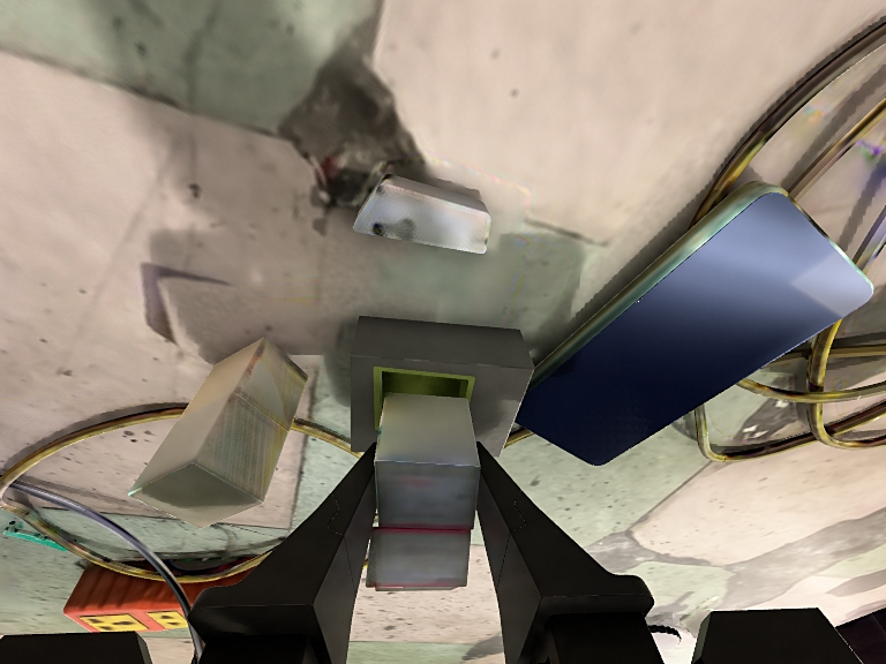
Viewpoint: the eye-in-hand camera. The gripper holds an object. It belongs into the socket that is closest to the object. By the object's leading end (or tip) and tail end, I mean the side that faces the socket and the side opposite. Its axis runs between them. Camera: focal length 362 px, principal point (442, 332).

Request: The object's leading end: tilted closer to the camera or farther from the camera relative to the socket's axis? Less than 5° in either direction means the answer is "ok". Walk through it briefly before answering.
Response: If it were straight, the object would be seen about 50° from end-on
It's seen about 38° from end-on
Its tail end leans 50 - 38 = 12° closer to the camera, so its leading end points farther from the camera
Answer: farther

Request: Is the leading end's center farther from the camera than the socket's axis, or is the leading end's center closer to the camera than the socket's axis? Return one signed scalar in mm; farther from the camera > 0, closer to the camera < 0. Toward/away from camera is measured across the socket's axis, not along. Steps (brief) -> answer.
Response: Leading end at (426, 423), socket at (422, 403)
Gap along the axis ≈ 11.4 mm
Pushed straight in, it lands at (425, 405)
Its miss has a component of 2.8 px farther from the camera
Scale that way ≈ 1.39 px/mm
Offset = 2.8 / 1.39 = 2.0 mm
Answer: +2.0

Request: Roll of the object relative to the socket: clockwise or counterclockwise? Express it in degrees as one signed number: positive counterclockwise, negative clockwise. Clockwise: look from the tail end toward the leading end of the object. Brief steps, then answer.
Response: Across its leading end, its midline runs from (385, 422) to (466, 425)
Matched to the socket, that would run from (385, 420) to (466, 427)
So it's rolled about 3° counterclockwise
Answer: +3

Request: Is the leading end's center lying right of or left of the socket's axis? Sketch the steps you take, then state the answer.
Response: Leading end at (426, 423), socket at (422, 403)
Gap along the axis ≈ 11.4 mm
Pushed straight in, it lands at (425, 405)
Its miss has a component of 3.6 px right
Scale that way ≈ 2.02 px/mm
Offset = 3.6 / 2.02 = 1.8 mm
Answer: right
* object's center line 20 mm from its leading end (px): (426, 454)
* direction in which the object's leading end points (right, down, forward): [-0.04, -0.41, 0.91]
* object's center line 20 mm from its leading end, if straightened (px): (427, 461)
